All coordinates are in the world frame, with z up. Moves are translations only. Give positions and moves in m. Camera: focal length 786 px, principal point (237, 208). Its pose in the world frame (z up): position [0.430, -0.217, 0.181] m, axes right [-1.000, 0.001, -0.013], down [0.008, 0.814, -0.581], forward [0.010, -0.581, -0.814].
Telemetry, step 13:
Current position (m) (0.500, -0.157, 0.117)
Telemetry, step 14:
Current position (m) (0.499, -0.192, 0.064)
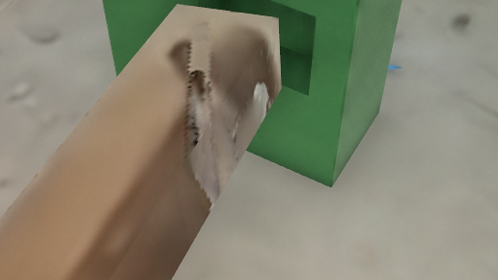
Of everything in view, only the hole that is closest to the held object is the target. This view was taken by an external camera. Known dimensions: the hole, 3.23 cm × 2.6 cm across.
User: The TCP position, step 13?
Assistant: (0.500, -0.157, 0.117)
